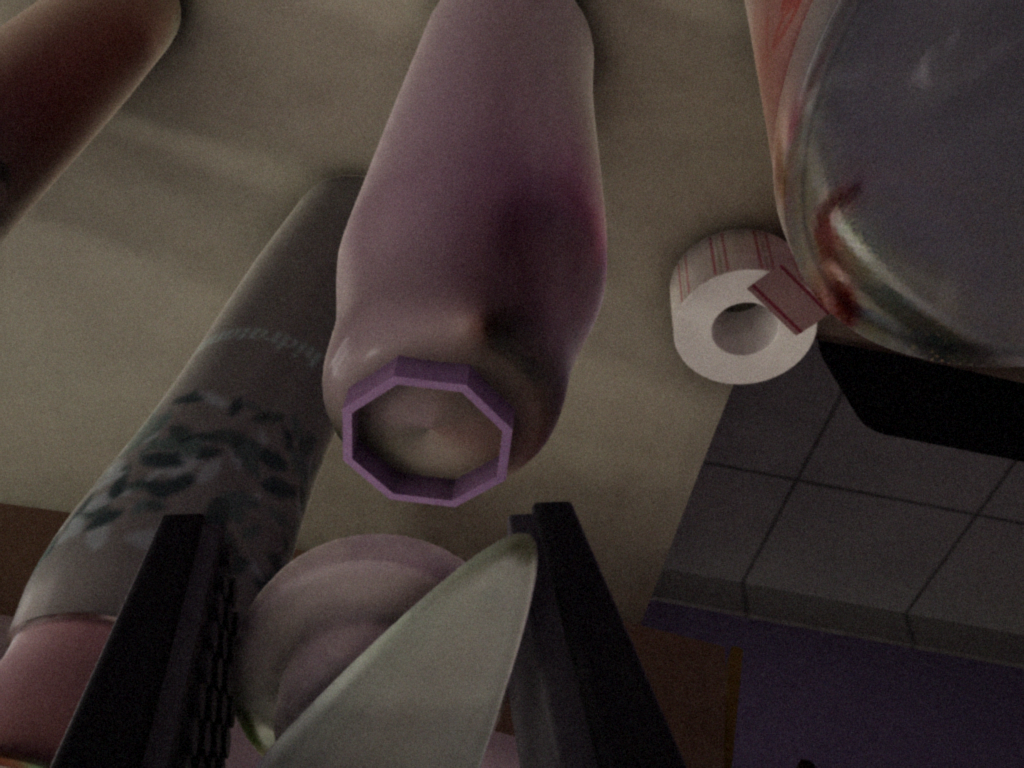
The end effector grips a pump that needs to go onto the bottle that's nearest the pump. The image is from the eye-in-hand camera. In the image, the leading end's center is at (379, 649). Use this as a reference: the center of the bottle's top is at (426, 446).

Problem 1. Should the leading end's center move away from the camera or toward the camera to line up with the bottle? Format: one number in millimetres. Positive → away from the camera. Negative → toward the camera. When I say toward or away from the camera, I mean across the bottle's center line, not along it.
0
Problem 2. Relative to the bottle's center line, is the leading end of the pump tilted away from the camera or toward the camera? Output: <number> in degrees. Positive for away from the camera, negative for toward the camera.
23.6
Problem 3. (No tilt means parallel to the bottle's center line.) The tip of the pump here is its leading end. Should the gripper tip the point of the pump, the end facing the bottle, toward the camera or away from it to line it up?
Toward the camera
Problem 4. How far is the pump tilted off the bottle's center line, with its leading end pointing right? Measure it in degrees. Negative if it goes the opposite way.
-4.4
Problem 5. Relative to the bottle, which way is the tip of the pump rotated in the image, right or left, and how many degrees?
Left, 4.4 degrees
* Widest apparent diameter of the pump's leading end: 266 px
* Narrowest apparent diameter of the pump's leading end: 231 px
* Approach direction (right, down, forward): [0.08, -0.62, 0.78]
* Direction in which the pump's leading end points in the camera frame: [-0.09, -0.29, 0.95]
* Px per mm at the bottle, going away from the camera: 5.0
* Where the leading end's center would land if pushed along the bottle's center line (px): (425, 445)
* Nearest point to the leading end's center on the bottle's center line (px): (380, 650)
